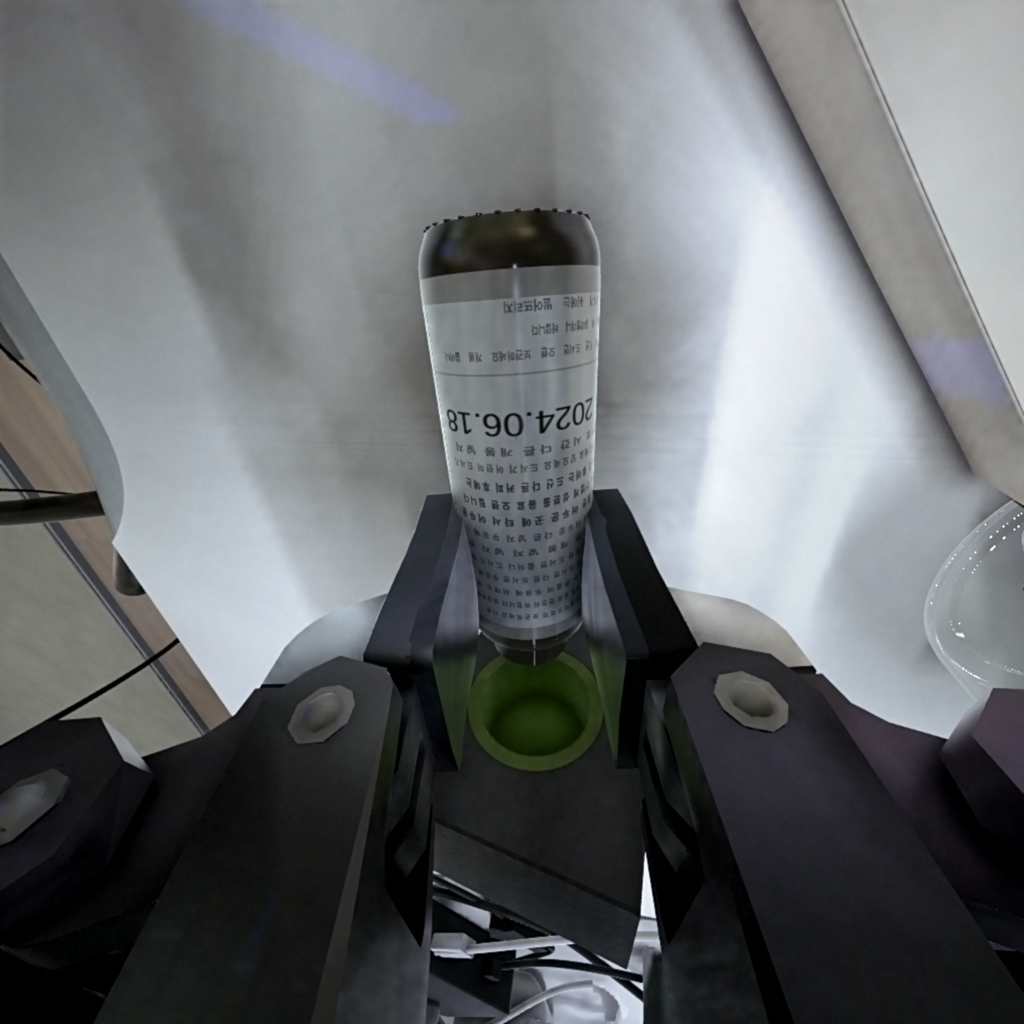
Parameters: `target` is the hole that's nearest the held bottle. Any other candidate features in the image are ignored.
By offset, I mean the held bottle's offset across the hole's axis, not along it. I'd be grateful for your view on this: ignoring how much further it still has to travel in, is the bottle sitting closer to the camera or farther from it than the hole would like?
farther
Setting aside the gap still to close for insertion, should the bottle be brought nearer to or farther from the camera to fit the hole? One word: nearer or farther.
nearer
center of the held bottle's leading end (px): (530,634)
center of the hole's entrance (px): (534,699)
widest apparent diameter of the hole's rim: 111 px
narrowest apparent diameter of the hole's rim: 101 px
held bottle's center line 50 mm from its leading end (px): (516,398)
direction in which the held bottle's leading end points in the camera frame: [0.07, 0.88, 0.48]
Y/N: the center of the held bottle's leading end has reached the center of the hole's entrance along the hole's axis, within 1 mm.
no
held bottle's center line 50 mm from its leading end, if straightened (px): (517,398)
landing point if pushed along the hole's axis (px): (533,686)
